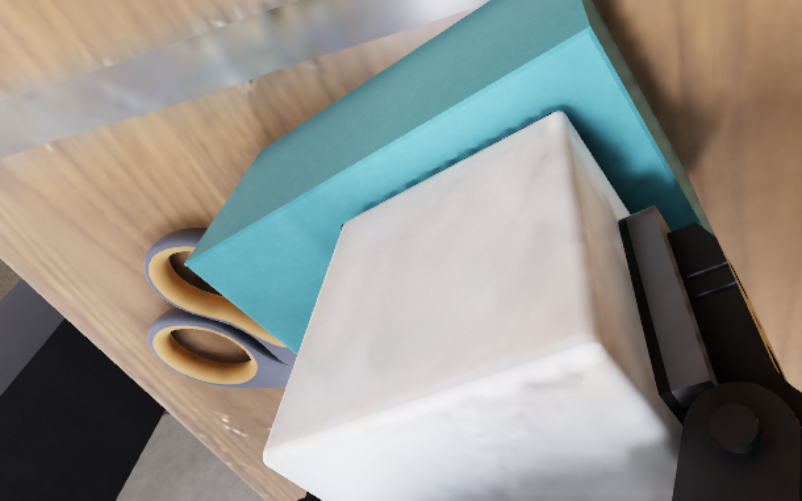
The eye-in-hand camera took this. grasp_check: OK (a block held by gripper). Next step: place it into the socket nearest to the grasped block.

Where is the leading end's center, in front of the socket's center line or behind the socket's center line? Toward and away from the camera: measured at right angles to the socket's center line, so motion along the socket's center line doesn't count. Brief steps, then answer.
Leading end at x=510, y=252, socket at x=510, y=259
Gap along the axis ≈ 3.2 mm
Pushed straight in, it lands at x=510, y=243
Its miss has a component of 16.5 px toward the viewer
Scale that way ≈ 3.23 px/mm
Offset = 16.5 / 3.23 = 5.1 mm
Final answer: in front
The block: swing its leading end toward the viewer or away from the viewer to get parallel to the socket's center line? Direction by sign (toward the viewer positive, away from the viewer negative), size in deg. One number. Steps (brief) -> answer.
If it were straight, the block would be seen about 43° from end-on
It's seen about 44° from end-on
Its back end leans 44 - 43 = 1° away from the viewer, so its leading end points toward the viewer
Final answer: -1
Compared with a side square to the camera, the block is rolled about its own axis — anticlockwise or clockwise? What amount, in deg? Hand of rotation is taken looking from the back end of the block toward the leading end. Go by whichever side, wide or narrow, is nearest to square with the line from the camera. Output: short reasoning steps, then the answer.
Across its leading end, its midline runs from x=415, y=293 to x=625, y=203
Square to the camera, that would run from x=392, y=252 to x=635, y=253
So it's rolled about 31° anticlockwise
Final answer: anticlockwise, 31°
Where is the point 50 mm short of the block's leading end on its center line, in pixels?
x=513, y=483
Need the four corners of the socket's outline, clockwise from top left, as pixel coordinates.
x=337, y=226, x=561, y=107, x=679, y=292, x=475, y=364
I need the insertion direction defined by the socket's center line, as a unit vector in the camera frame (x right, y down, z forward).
[0.09, -0.58, 0.81]
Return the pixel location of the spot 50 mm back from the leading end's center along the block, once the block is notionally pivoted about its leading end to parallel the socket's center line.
x=512, y=479
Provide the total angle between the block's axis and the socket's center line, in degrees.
1°
